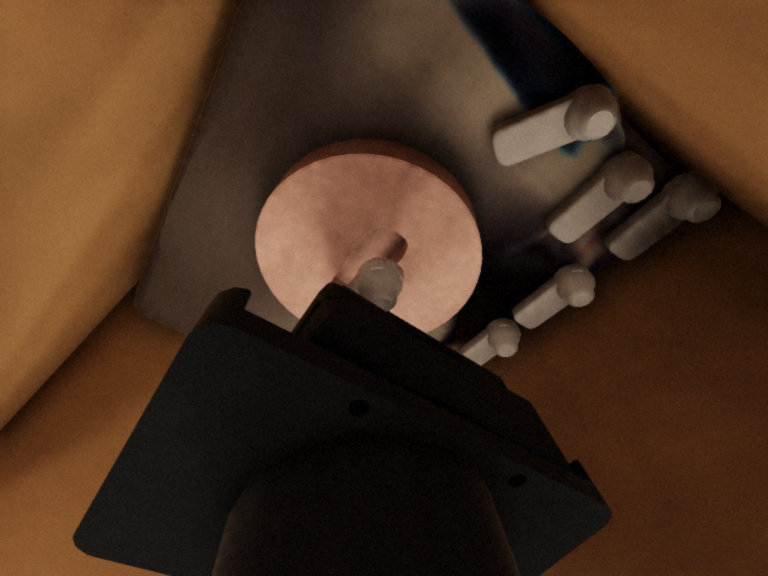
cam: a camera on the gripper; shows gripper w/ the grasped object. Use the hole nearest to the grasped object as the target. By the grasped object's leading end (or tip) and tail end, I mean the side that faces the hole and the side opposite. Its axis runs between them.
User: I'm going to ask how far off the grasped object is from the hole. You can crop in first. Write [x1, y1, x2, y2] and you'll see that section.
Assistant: [280, 160, 460, 340]
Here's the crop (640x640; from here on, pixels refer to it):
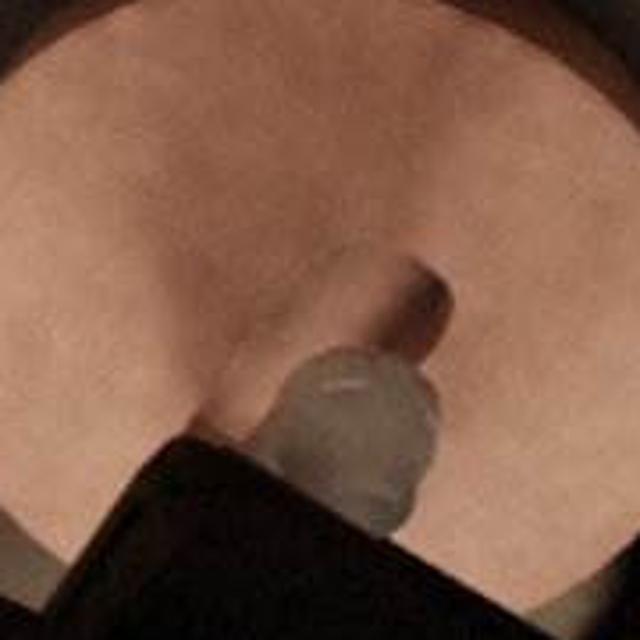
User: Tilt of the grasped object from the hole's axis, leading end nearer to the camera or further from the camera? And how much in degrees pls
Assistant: 6° nearer
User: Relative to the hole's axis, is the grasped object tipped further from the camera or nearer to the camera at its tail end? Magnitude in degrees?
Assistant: 6° further
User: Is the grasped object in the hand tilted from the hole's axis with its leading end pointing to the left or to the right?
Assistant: Left
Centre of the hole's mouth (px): (310, 377)
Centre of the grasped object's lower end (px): (293, 466)
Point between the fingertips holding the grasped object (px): (261, 522)
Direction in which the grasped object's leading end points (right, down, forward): [-0.03, -0.72, 0.69]
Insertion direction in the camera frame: [0.07, -0.63, 0.78]
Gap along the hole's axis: 19 mm
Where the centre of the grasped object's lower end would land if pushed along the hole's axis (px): (309, 378)
